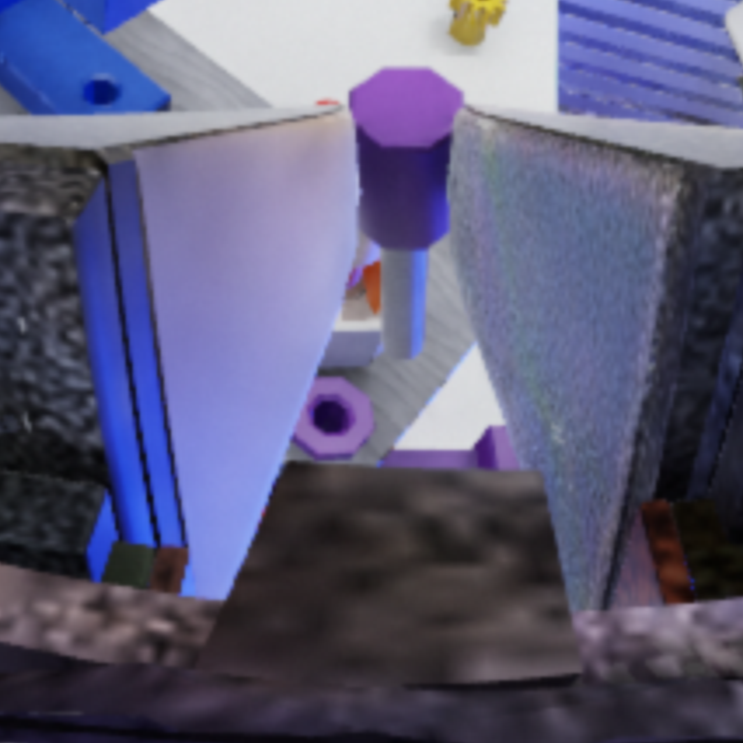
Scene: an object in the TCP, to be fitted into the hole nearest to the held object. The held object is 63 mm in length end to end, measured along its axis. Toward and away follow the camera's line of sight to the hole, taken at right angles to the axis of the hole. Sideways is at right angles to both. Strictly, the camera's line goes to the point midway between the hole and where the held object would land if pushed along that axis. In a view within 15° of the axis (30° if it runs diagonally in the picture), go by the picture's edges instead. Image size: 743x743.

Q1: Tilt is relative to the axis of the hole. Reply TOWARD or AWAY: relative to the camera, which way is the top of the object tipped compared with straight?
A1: TOWARD

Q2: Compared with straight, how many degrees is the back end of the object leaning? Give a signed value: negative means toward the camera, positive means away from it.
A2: -6°

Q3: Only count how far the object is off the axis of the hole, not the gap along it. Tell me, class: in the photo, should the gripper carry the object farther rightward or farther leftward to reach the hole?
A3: It should carry it farther leftward.

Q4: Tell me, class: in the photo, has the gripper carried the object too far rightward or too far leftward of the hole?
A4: It has carried it too far rightward.

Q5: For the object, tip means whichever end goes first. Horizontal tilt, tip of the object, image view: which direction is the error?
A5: Right

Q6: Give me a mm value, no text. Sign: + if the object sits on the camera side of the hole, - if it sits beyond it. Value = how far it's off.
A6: 4.8
